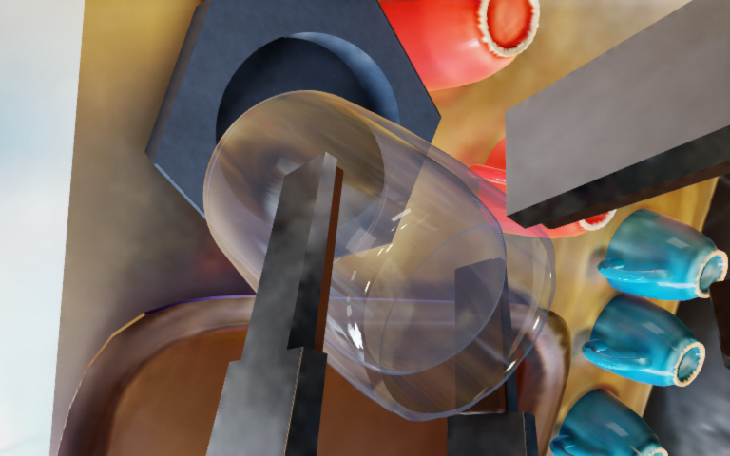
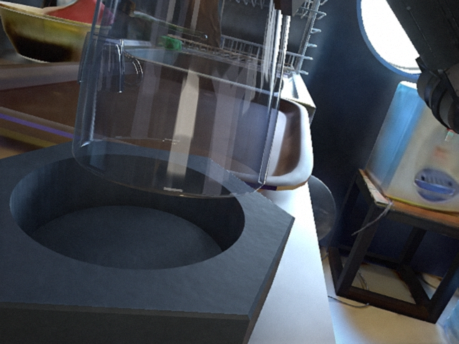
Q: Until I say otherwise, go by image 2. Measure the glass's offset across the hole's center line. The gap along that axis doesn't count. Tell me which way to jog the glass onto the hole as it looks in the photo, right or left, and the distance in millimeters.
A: Left, 10.9 millimeters
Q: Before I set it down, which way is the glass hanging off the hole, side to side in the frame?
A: Right
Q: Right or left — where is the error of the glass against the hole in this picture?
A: Right
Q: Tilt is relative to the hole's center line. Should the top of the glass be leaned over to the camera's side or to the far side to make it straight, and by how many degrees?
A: To the camera's side, 7 degrees.
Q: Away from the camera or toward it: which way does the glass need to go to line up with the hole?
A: toward
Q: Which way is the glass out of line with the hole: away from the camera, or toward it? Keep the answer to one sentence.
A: It is out of line away from the camera.
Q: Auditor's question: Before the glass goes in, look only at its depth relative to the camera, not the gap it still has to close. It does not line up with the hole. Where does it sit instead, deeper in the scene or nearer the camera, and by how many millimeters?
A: Deeper in the scene, 18.7 mm
